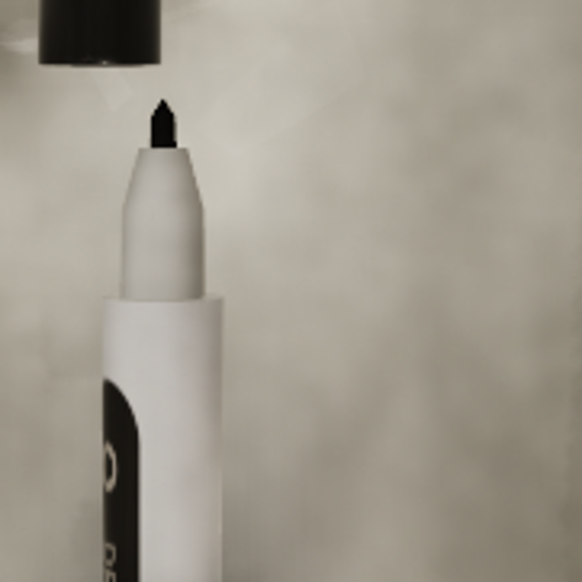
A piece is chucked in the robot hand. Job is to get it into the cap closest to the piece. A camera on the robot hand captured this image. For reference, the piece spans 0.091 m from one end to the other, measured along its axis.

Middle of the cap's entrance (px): [99, 66]
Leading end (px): [163, 97]
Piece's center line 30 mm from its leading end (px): [162, 464]
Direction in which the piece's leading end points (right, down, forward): [-0.01, -0.98, -0.22]
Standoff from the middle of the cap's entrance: 2.5 mm
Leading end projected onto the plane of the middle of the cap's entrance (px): [163, 65]
